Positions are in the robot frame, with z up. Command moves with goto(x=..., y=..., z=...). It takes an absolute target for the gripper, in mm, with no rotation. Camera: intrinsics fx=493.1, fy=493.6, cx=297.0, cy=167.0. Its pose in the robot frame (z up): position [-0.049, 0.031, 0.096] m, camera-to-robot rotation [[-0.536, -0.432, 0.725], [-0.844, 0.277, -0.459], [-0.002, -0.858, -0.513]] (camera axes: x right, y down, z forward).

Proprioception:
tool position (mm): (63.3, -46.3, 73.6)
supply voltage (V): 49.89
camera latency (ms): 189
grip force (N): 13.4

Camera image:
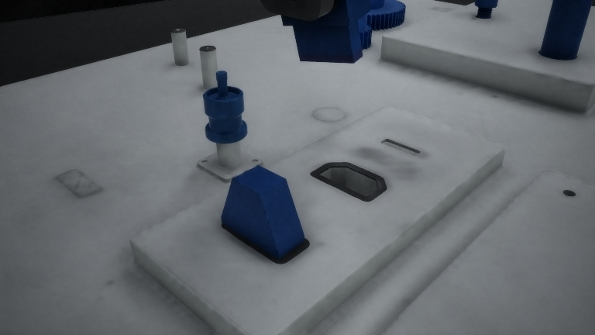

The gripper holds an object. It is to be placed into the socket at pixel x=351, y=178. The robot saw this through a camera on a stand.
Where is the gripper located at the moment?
(63.3, -46.3, 73.6)
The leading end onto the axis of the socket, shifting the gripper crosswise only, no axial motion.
goto(x=52.7, y=-47.0, z=73.6)
